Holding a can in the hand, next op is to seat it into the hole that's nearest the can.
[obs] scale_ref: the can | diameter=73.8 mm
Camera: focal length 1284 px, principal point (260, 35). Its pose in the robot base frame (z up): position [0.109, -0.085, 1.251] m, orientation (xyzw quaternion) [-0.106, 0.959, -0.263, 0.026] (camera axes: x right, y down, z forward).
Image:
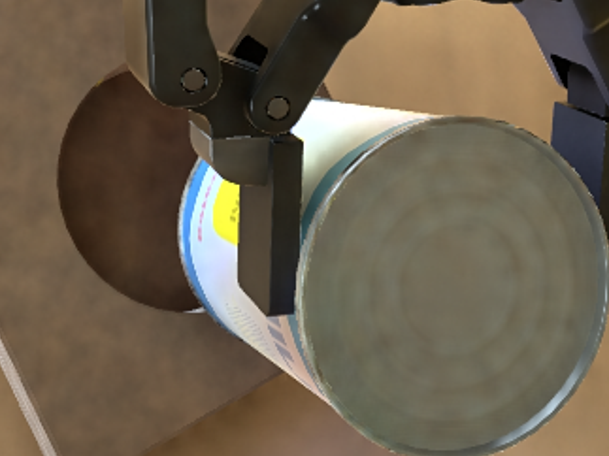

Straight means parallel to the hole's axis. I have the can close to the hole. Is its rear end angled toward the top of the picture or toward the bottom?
Bottom
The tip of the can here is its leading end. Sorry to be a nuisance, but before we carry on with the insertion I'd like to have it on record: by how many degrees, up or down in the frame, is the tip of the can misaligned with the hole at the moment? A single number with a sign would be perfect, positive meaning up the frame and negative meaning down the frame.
+12°
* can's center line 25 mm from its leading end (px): (333, 237)
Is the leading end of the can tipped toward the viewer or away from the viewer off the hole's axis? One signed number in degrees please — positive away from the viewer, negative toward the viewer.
3
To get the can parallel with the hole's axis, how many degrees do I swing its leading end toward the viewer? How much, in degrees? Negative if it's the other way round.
3
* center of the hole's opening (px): (189, 177)
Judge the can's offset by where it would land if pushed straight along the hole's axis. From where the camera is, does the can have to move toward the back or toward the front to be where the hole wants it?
front
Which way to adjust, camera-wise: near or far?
Near.
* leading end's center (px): (301, 224)
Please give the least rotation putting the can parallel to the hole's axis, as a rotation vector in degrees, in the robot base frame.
[11, 4, 3]
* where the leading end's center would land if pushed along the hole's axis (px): (292, 226)
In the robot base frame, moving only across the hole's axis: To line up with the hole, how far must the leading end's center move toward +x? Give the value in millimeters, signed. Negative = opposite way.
31.6
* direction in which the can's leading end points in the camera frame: [-0.31, 0.00, 0.95]
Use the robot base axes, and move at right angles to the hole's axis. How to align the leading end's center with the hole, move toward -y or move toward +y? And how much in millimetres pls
-y, 2.9 mm
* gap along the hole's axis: 7.9 mm
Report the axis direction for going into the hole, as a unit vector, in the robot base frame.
[0.35, -0.22, -0.91]
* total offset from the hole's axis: 34.3 mm
